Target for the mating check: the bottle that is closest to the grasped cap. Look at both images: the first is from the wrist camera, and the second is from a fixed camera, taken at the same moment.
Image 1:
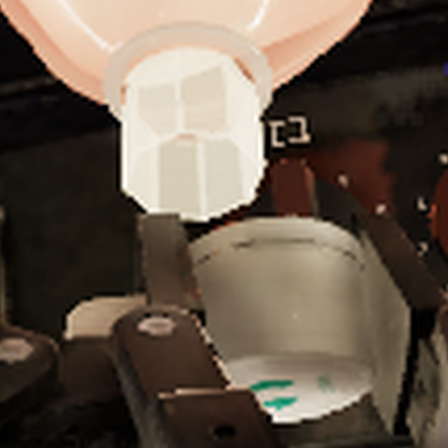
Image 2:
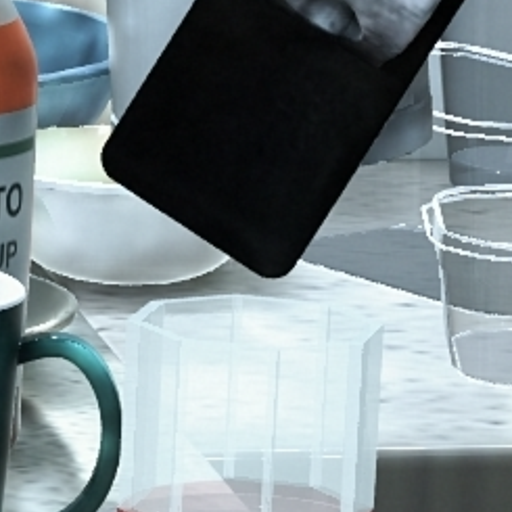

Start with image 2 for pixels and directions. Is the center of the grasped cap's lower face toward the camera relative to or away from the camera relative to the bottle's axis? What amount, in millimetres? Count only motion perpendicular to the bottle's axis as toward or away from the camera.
Toward, 12.1 mm
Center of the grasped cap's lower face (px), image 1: (269, 263)
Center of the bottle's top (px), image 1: (191, 177)
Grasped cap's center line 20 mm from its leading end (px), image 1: (280, 374)
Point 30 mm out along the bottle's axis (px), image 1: (199, 321)
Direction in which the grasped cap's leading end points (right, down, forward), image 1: [0.00, -0.82, 0.58]
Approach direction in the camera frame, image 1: [0.03, -0.76, 0.65]
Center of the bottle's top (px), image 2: (256, 320)
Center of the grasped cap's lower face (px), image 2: (273, 148)
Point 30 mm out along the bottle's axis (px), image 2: (267, 26)
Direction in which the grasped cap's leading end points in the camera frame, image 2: [0.06, 0.96, 0.26]
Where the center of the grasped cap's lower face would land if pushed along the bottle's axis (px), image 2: (265, 347)
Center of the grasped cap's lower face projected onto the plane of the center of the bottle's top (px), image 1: (259, 171)

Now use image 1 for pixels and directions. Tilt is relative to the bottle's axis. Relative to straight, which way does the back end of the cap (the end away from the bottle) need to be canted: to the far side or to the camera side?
Camera side

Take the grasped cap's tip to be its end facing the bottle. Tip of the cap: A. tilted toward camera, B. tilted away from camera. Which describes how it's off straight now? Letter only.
A

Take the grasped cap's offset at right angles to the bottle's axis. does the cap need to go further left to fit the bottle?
yes

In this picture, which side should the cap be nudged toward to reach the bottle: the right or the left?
It should be nudged toward the left.
